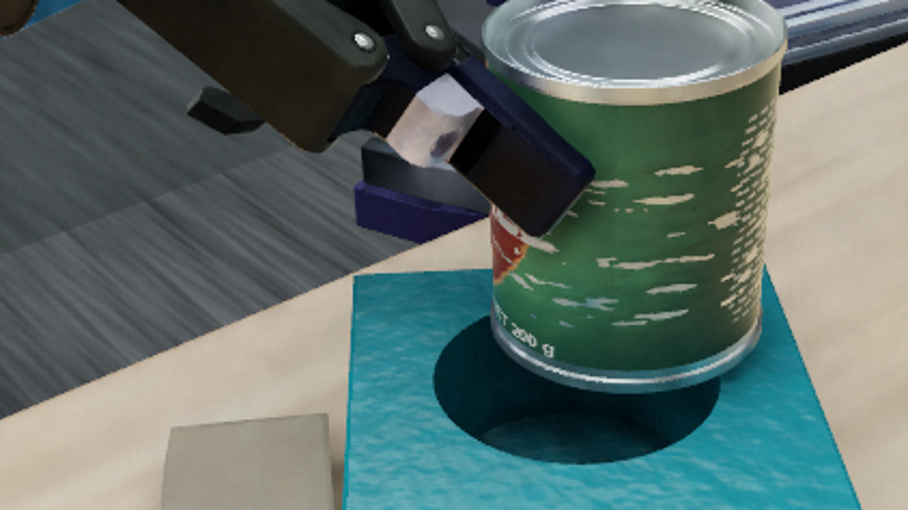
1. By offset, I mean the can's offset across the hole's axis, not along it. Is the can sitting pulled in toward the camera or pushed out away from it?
Pushed out away from the camera, 23 mm.

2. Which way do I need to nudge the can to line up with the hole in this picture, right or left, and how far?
Left, 12 mm
